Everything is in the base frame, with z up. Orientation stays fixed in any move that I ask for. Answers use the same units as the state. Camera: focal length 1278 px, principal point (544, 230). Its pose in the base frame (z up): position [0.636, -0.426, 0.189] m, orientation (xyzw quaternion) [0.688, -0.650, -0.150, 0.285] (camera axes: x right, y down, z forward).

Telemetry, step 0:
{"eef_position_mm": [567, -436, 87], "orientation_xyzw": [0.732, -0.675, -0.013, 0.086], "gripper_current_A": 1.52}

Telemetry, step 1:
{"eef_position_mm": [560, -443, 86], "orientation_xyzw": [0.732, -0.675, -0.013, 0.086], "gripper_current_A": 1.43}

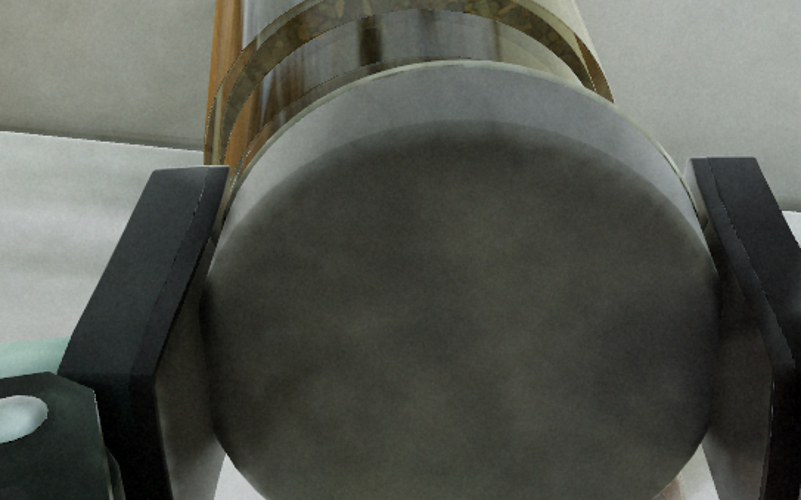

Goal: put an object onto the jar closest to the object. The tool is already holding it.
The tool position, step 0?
[567, -436, 87]
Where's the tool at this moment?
[560, -443, 86]
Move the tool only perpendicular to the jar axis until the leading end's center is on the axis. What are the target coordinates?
[560, -440, 86]
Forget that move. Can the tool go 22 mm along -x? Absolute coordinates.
[538, -443, 86]
